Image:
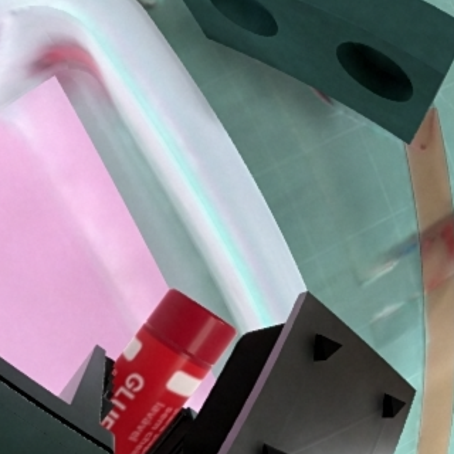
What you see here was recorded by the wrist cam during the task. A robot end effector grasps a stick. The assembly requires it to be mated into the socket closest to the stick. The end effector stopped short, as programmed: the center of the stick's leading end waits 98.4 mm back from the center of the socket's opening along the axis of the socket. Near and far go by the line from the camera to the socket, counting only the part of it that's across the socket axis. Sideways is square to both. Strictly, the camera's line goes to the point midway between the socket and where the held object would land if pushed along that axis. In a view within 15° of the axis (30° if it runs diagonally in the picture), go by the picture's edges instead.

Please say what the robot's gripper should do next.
Tilt the stick's back end 13° farther from the camera, pivoting on its leading end. Shift the stick 5.2 mm right. Then slide it straight in.
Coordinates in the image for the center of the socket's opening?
(374, 72)
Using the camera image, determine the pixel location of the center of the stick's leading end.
(205, 308)
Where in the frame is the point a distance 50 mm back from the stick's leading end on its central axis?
(122, 430)
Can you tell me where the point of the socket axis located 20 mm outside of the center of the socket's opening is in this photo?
(347, 119)
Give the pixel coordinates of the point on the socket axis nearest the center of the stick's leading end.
(218, 318)
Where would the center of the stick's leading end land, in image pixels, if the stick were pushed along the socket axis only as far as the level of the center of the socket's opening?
(360, 64)
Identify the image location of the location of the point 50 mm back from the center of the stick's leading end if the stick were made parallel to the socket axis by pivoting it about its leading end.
(127, 417)
